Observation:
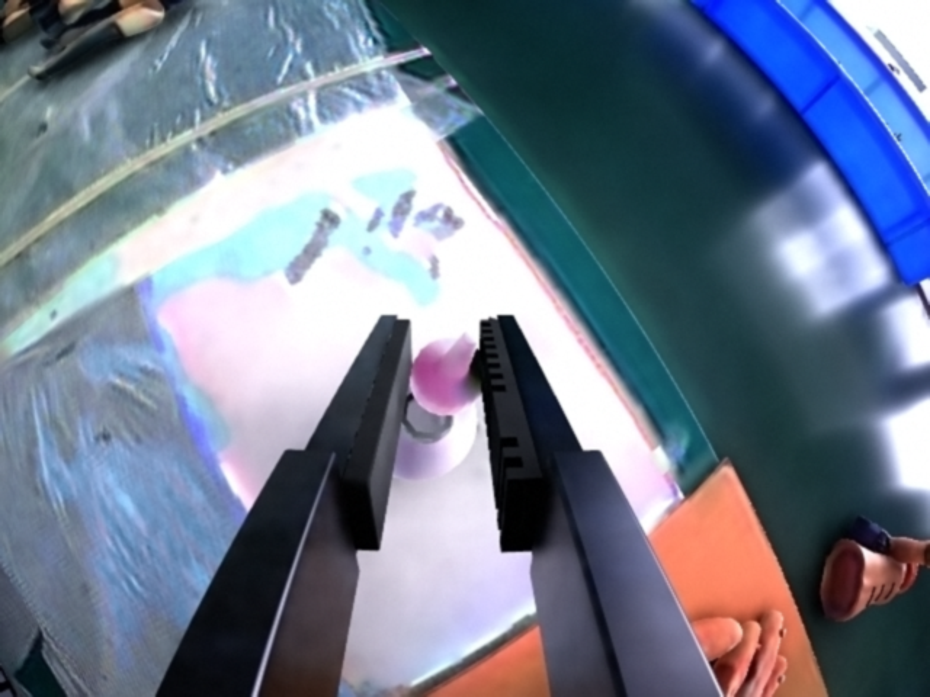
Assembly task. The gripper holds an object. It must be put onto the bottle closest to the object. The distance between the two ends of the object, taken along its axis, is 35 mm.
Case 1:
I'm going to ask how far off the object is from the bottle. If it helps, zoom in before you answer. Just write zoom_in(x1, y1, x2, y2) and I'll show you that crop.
zoom_in(370, 310, 540, 480)
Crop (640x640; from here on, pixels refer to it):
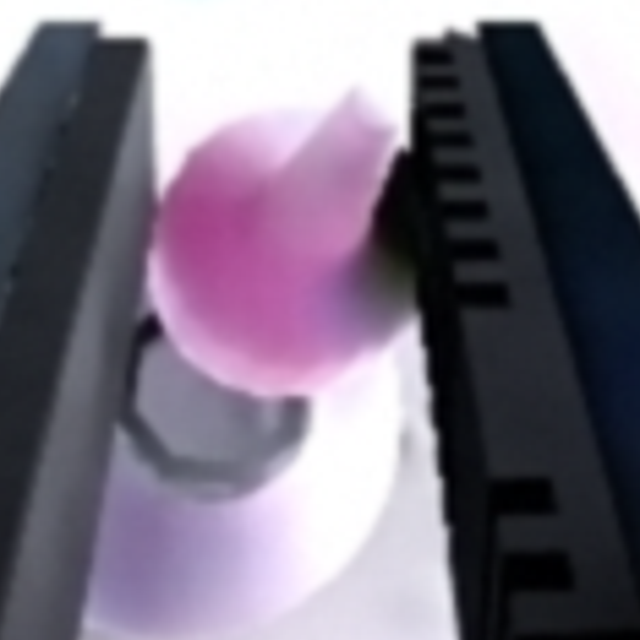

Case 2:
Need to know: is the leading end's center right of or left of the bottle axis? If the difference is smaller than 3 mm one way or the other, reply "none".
right

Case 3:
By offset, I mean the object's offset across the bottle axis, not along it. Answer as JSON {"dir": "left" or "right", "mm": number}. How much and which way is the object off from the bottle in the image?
{"dir": "right", "mm": 4}

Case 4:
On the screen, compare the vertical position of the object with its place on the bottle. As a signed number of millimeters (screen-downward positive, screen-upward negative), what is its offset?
-7 mm
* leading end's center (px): (278, 268)
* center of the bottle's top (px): (210, 387)
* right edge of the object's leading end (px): (410, 273)
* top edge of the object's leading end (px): (279, 141)
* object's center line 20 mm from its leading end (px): (322, 186)
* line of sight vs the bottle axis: 8°
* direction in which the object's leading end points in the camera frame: [-0.16, 0.28, 0.95]

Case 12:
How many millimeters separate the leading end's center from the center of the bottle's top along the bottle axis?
Unclear from nearly end-on: probably 0 to 10 mm. A look from the side would help.
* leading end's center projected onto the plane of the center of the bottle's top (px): (274, 274)
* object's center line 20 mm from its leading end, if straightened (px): (325, 193)
